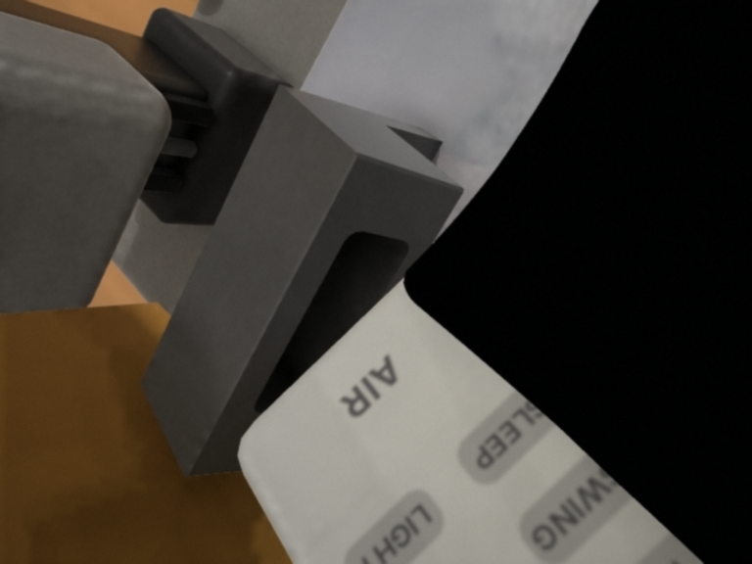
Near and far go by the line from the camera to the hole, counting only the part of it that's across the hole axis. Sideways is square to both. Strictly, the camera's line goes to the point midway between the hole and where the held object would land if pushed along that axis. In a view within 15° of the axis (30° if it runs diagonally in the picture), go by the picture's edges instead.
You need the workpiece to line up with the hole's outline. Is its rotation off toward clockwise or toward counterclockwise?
It's off toward clockwise.
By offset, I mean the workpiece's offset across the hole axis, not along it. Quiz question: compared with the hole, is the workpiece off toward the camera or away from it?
Toward it
